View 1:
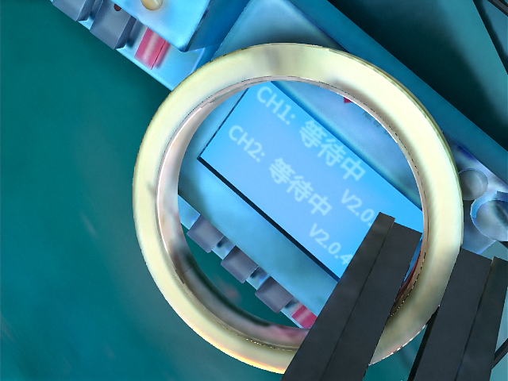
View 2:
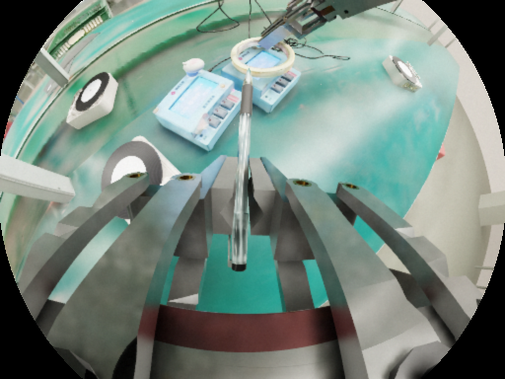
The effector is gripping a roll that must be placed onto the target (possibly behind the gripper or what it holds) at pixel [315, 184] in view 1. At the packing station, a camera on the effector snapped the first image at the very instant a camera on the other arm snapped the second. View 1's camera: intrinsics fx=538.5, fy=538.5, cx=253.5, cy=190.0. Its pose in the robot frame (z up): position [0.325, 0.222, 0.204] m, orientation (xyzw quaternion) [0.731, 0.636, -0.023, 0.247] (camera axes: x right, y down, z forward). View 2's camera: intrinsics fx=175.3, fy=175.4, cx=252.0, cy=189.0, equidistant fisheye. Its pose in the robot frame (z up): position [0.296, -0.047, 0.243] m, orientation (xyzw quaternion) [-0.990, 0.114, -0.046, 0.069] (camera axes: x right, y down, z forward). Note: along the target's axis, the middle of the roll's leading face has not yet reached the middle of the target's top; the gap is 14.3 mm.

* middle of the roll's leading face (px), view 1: (291, 209)
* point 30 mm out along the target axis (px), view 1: (287, 220)
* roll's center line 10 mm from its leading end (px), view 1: (281, 218)
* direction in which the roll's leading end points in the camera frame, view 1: [0.34, -0.22, 0.91]
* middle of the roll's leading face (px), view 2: (262, 58)
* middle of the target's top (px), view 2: (259, 63)
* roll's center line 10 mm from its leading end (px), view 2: (262, 53)
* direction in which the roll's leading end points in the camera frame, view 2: [0.04, 0.15, 0.99]
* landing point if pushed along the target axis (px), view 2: (261, 64)
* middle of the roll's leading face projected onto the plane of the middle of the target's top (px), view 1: (304, 193)
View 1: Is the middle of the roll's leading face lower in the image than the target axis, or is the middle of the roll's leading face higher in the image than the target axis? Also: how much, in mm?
lower, 4 mm
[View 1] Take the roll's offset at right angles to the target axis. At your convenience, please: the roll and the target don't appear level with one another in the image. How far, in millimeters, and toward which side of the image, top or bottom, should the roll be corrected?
Toward the top, 4 mm
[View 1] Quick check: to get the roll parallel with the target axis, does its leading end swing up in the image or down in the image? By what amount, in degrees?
up, 7 deg
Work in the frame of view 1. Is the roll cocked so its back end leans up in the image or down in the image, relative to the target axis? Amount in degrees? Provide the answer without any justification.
up, 7 deg
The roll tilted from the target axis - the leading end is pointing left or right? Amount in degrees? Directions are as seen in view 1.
0 deg
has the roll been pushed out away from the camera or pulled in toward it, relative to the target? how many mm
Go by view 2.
pulled in toward the camera, 3 mm
